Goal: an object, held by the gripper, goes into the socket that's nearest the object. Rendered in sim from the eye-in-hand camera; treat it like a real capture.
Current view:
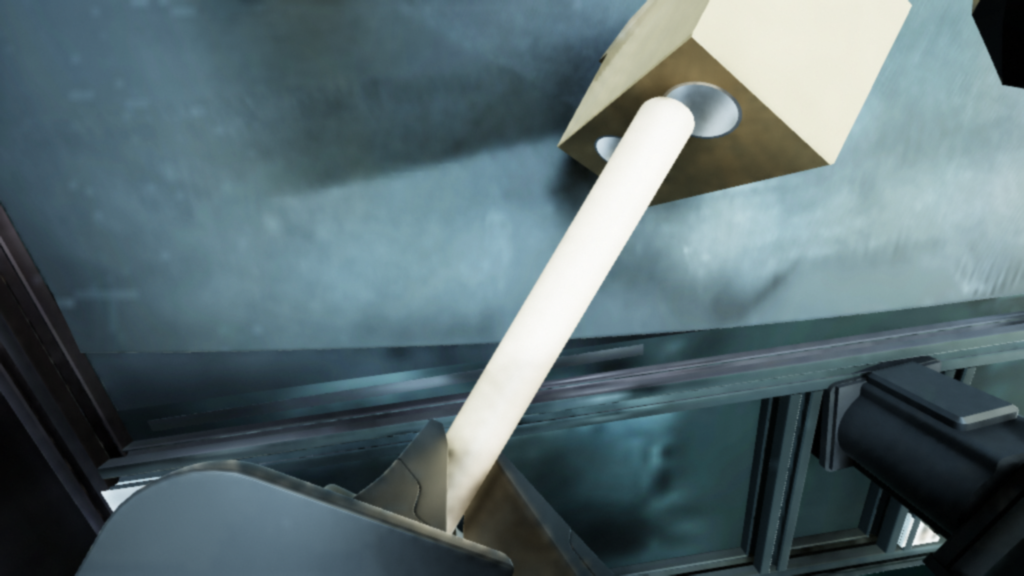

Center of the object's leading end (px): (669, 112)
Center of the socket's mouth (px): (698, 112)
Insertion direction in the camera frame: [0.47, -0.88, 0.05]
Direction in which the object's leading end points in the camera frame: [0.50, -0.87, -0.02]
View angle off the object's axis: 58.0 degrees
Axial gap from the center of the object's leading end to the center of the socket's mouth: 1.5 mm
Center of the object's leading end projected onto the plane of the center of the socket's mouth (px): (672, 107)
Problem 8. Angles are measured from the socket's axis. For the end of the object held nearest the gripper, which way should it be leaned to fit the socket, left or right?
right
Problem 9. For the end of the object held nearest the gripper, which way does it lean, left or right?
left
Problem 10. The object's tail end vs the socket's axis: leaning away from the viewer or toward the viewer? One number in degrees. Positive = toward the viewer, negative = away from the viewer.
-3.9
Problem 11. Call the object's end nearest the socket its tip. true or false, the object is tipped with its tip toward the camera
true
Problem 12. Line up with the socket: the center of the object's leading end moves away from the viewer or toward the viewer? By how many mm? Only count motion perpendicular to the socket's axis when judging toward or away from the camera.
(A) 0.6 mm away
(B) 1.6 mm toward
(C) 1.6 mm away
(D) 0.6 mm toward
B
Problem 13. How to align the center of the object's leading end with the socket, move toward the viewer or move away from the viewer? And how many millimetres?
Toward, 1.6 mm
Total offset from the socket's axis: 6.6 mm
